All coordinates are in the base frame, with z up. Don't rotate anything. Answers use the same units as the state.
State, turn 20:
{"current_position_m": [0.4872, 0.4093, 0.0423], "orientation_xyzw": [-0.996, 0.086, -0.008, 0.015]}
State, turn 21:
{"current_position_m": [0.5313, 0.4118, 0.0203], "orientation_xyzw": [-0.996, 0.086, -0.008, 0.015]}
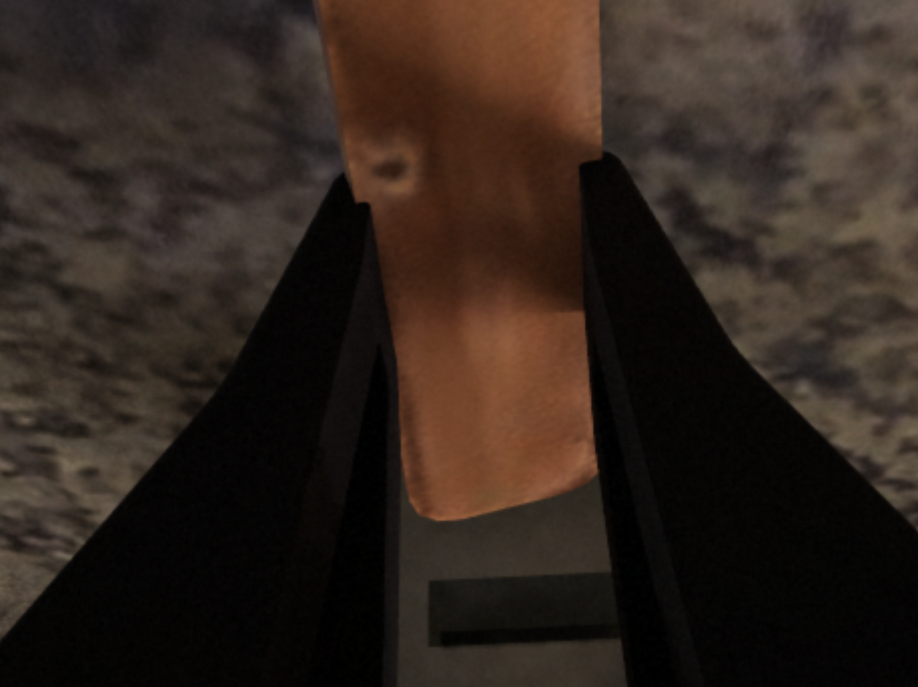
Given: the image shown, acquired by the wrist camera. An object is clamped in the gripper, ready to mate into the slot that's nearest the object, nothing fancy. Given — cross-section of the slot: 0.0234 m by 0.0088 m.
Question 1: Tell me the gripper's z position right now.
0.0203

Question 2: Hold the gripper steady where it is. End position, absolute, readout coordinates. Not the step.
[0.5313, 0.4118, 0.0203]
